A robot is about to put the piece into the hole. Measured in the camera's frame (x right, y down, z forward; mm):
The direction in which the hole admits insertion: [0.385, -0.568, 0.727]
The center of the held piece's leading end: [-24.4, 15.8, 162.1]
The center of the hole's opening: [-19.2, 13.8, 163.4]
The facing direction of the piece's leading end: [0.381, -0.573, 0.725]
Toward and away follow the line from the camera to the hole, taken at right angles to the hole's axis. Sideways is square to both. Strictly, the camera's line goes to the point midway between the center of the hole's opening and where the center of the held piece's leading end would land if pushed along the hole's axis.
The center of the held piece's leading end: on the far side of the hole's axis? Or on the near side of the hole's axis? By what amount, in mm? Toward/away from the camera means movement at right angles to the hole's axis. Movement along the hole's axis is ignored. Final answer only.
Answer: far side, 2.7 mm
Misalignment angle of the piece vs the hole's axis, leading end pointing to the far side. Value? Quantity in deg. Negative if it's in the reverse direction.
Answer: 0
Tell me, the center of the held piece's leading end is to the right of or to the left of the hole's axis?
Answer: left
